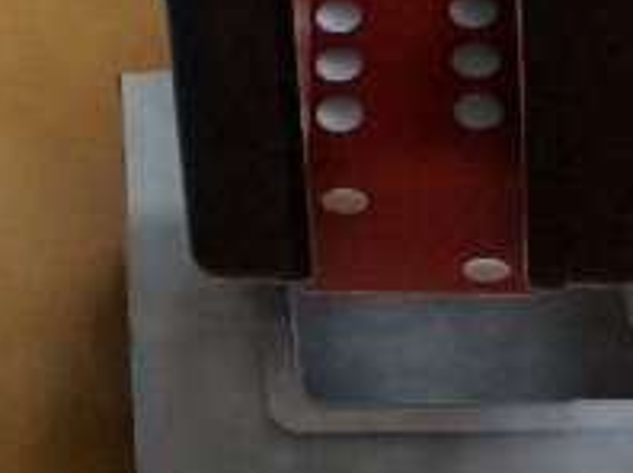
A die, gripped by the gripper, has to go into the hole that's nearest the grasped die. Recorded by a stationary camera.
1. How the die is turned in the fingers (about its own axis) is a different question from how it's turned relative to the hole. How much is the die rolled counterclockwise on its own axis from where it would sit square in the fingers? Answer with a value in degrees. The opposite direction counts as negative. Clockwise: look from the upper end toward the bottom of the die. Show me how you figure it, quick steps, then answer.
Across its bottom, its midline runs from (293, 203) to (548, 202)
Square in the fingers, that would run from (294, 201) to (548, 204)
So it's rolled about 1° counterclockwise
Final answer: 1
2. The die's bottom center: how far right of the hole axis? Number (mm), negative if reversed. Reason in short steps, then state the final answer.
Bottom at (418, 202), hole at (457, 256)
Gap along the axis ≈ 3.5 mm
Pushed straight in, it lands at (418, 229)
Its miss has a component of 38.4 px left
Scale that way ≈ 16.53 px/mm
Offset = 38.4 / 16.53 = 2.3 mm
Final answer: -2.3
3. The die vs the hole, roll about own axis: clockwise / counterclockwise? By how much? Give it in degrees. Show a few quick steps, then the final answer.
Across its bottom, its midline runs from (293, 203) to (548, 202)
Matched to the hole, that would run from (294, 211) to (547, 194)
So it's rolled about 5° clockwise
Final answer: 5° clockwise
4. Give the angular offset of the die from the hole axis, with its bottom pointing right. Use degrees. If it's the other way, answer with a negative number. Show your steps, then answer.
Bottom at (418, 202)
10 mm back along its center line: (410, 113)
If it were straight, that would be at (417, 120)
The difference has a component of 6.3 px left
At about 17.48 px/mm, that's 6.3 / 17.48 = 0.4 mm
Its upper end leans asin(0.4 / 10) = 2° that way, so its bottom points right
Final answer: 2
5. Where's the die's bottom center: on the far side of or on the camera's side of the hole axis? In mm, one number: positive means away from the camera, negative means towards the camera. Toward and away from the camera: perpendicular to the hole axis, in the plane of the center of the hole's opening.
2.0
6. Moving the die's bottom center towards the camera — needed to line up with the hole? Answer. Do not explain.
Yes
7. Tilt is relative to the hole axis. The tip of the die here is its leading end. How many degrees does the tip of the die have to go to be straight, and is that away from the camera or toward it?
3°, away from the camera
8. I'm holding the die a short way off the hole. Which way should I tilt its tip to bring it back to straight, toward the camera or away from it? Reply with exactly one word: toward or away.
away
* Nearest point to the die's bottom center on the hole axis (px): (457, 230)
